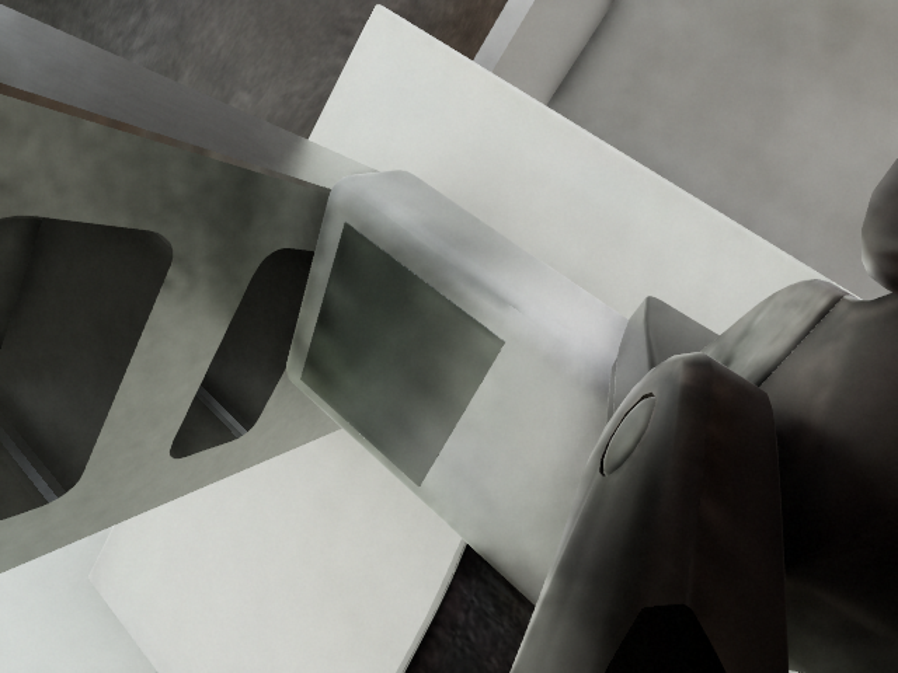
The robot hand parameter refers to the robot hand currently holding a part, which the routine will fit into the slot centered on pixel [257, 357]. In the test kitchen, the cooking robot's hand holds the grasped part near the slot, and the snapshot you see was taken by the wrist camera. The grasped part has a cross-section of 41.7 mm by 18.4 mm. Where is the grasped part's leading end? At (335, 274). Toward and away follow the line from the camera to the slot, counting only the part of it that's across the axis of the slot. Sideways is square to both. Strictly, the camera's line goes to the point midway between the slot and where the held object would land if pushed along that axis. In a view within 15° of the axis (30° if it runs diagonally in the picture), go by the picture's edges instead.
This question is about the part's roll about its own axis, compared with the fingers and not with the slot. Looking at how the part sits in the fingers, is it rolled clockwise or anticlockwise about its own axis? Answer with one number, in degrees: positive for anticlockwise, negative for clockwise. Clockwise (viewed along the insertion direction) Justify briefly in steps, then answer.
Across its leading end, its midline runs from (311, 356) to (366, 167)
Square in the fingers, that would run from (299, 361) to (379, 168)
So it's rolled about 9° anticlockwise
=> 9
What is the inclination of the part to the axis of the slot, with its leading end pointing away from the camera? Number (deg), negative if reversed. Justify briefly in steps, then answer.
If it were straight, the part would be seen about 60° from end-on
It's seen about 59° from end-on
Its back end leans 60 - 59 = 1° nearer to the camera, so its leading end points further from the camera
=> 1
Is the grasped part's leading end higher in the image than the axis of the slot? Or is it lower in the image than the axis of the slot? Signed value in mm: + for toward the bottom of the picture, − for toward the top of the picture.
-19.3
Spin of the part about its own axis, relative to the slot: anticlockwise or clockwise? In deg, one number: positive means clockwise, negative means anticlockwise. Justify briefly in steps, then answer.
Across its leading end, its midline runs from (311, 356) to (366, 167)
Matched to the slot, that would run from (286, 364) to (391, 171)
So it's rolled about 19° anticlockwise
=> -19
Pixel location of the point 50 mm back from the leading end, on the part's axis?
(573, 464)
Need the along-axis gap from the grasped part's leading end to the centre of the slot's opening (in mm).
1.0 mm
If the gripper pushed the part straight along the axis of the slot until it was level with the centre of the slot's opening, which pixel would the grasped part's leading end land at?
(331, 271)
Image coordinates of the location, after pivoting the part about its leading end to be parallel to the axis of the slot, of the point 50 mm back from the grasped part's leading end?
(573, 464)
